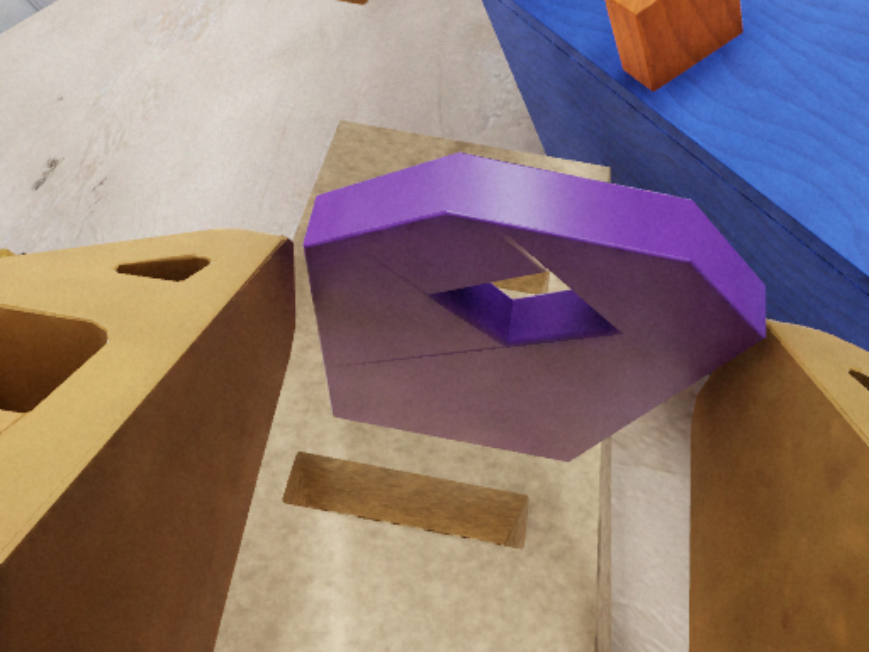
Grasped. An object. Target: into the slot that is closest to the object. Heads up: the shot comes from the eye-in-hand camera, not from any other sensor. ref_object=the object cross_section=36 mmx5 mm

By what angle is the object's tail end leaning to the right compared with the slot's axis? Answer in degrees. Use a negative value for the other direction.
+3
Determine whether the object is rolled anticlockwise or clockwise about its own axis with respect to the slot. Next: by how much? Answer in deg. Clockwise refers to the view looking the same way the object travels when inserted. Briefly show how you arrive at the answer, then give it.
Across its leading end, its midline runs from (335, 401) to (571, 446)
Matched to the slot, that would run from (336, 398) to (571, 448)
So it's rolled about 1° anticlockwise
Final answer: anticlockwise, 1 degree
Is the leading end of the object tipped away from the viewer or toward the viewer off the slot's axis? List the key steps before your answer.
If it were straight, the object would be seen about 28° from end-on
It's seen about 15° from end-on
Its tail end leans 28 - 15 = 13° toward the viewer, so its leading end points away from the viewer
Final answer: away
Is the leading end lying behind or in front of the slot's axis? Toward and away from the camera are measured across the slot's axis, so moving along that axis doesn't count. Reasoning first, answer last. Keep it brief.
Leading end at (454, 424), slot at (407, 498)
Gap along the axis ≈ 18.7 mm
Pushed straight in, it lands at (443, 474)
Its miss has a component of 30.4 px away from the viewer
Scale that way ≈ 5.59 px/mm
Offset = 30.4 / 5.59 = 5.4 mm
Final answer: behind
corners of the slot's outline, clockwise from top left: (297, 450), (529, 495), (524, 550), (281, 502)
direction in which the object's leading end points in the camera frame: [-0.10, 0.36, 0.93]
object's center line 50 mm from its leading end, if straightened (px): (510, 168)
